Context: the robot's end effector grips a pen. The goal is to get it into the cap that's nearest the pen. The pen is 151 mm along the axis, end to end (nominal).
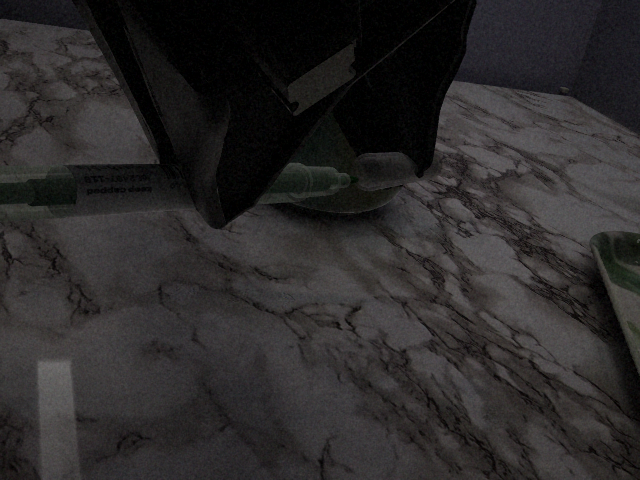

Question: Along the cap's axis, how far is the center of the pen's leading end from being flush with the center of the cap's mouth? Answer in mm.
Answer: 3 mm
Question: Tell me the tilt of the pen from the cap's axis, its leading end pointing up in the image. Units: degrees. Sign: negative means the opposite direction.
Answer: -3
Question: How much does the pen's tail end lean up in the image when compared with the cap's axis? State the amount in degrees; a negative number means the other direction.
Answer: 3
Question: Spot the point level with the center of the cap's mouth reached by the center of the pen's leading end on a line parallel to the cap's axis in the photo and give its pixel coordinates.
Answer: x=363, y=179
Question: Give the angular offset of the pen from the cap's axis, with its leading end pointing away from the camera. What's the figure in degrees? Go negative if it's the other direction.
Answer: -4
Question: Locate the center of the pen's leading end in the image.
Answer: x=358, y=179
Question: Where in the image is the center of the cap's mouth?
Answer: x=367, y=172
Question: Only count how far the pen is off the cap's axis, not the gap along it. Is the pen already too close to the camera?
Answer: No
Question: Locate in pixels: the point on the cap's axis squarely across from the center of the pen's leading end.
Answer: x=362, y=173
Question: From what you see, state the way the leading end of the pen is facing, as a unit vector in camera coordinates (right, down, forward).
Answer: [0.60, -0.08, 0.80]
